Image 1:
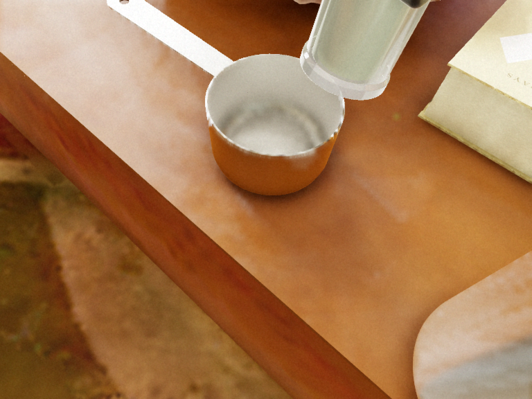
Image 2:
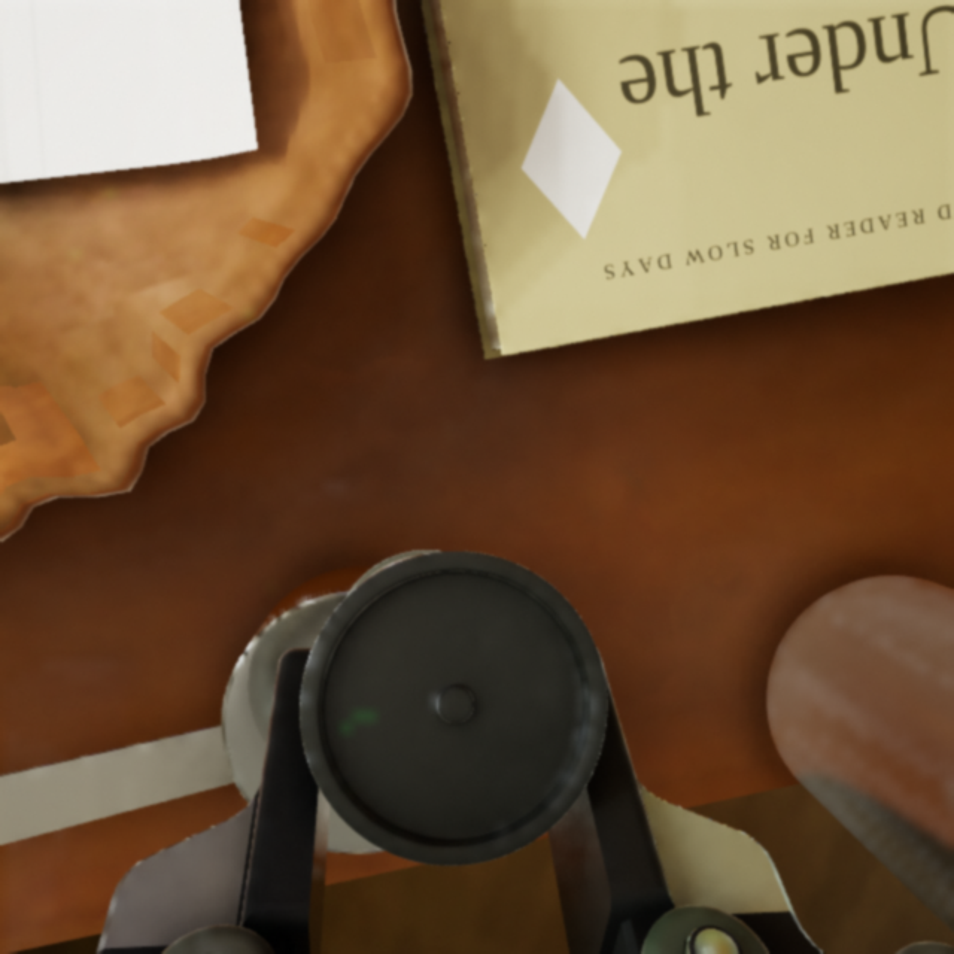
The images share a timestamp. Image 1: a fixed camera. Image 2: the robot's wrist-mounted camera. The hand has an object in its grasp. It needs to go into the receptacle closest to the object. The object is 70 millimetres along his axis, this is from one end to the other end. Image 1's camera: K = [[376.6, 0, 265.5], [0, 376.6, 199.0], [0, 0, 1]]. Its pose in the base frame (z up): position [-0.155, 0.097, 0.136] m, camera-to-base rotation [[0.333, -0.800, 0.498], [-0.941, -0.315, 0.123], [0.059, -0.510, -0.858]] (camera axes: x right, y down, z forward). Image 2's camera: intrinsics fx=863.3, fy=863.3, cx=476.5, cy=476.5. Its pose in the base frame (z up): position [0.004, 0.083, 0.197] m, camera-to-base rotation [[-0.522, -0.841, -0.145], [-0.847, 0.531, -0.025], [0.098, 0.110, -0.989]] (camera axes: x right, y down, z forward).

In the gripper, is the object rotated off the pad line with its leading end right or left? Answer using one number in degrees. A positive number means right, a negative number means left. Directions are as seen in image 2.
0.6

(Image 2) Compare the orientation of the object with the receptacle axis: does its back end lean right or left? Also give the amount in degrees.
0.4° right

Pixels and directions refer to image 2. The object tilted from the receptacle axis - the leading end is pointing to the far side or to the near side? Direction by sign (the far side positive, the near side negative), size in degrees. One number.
11.6

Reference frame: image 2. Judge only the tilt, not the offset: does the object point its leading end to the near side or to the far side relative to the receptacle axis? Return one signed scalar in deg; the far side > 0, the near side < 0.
11.6

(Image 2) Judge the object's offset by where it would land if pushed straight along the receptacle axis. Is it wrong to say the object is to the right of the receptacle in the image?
No

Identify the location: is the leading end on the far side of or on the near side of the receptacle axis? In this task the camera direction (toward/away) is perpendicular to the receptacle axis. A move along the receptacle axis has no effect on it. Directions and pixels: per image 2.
near side

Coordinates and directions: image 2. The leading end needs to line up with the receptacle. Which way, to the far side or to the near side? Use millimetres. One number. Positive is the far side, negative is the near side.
20.6

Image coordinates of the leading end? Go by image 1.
(342, 71)

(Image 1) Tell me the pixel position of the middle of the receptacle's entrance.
(275, 99)

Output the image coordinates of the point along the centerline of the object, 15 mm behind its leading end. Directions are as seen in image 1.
(359, 32)

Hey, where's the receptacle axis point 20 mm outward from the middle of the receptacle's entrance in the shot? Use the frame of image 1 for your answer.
(280, 57)

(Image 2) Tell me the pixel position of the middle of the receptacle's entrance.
(360, 724)

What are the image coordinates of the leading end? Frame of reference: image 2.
(425, 641)

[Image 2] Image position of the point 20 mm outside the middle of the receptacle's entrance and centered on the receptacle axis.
(356, 769)

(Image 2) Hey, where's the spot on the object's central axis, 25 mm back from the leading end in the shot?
(432, 656)

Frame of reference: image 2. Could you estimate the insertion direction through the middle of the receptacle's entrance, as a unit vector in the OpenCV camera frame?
[-0.10, -0.11, 0.99]

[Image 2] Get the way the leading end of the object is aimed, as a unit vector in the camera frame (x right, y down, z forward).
[-0.10, 0.09, 0.99]

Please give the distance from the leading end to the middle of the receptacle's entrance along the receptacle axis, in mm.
12.6

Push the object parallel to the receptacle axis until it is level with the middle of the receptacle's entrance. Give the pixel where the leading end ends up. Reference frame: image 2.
(423, 621)

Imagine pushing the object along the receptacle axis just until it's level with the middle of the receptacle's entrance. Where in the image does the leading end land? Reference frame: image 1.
(335, 96)

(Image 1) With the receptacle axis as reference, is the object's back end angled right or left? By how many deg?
7.8° right

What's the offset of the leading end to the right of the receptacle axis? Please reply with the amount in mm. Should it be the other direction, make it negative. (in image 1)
22.7

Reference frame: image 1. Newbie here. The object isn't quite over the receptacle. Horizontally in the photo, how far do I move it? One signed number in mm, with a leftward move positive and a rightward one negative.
+22.7 mm
